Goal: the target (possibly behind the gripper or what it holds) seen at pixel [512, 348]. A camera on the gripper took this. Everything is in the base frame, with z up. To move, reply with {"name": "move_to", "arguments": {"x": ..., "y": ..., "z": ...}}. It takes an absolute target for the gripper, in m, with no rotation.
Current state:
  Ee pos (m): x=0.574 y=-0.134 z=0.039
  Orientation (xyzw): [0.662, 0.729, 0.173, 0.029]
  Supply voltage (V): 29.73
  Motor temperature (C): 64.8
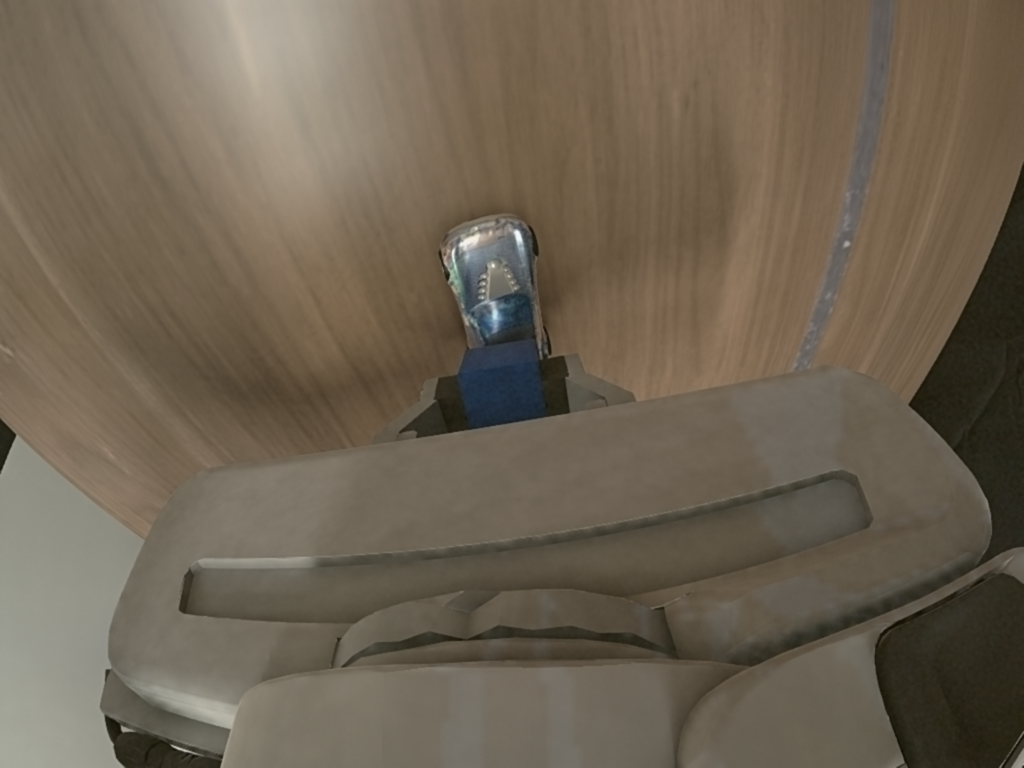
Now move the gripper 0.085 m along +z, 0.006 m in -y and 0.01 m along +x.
{"name": "move_to", "arguments": {"x": 0.584, "y": -0.140, "z": 0.124}}
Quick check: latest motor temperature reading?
64.8 C
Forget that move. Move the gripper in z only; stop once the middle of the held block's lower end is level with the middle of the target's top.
{"name": "move_to", "arguments": {"x": 0.574, "y": -0.134, "z": 0.029}}
